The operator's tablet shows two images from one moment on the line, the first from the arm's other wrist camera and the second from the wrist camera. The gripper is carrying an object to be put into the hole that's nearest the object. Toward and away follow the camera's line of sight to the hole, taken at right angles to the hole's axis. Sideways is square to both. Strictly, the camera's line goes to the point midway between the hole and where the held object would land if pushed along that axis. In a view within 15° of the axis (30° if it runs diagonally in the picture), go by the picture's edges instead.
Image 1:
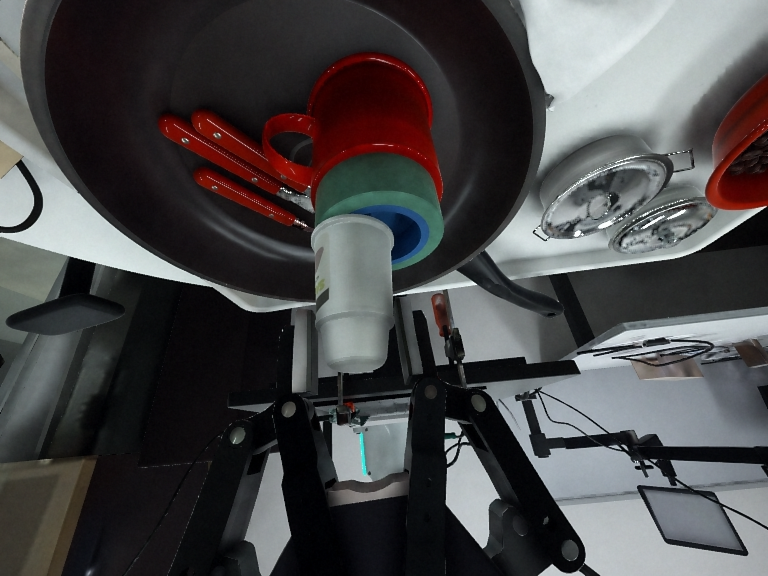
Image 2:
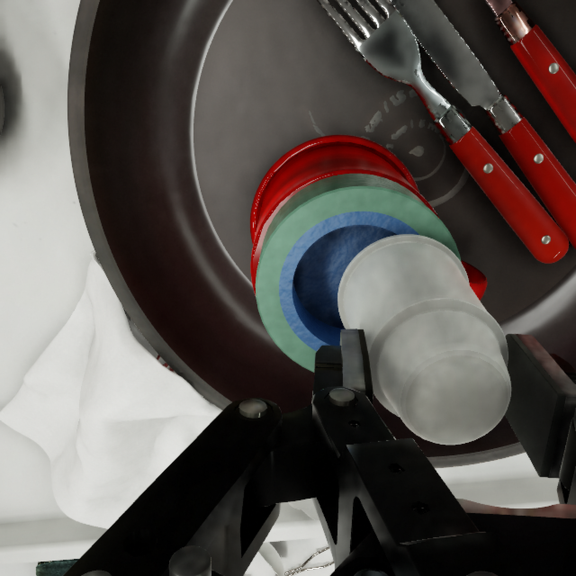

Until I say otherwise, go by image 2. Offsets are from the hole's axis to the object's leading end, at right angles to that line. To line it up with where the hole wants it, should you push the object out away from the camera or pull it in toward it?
Pull in
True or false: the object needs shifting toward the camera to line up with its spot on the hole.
True
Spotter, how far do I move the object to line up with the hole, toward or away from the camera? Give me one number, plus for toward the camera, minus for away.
+7.9 mm
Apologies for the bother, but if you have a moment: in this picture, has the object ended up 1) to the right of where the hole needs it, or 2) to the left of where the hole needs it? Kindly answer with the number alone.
1
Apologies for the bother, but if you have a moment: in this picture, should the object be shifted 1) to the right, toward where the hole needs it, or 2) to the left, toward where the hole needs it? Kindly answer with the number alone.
2
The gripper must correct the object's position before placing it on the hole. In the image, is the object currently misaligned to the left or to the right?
To the right
